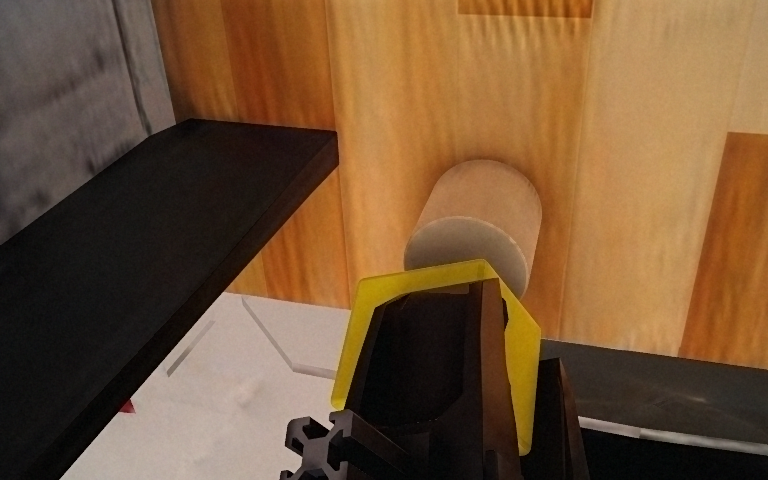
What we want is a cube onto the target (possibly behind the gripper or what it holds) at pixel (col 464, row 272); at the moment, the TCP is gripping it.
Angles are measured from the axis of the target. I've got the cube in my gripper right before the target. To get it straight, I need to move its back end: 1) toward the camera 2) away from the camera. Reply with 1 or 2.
1

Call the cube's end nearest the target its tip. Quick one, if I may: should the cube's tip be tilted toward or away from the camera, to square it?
Away

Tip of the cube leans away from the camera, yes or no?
No

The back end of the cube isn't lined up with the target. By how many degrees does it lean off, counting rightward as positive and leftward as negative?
+9.1°
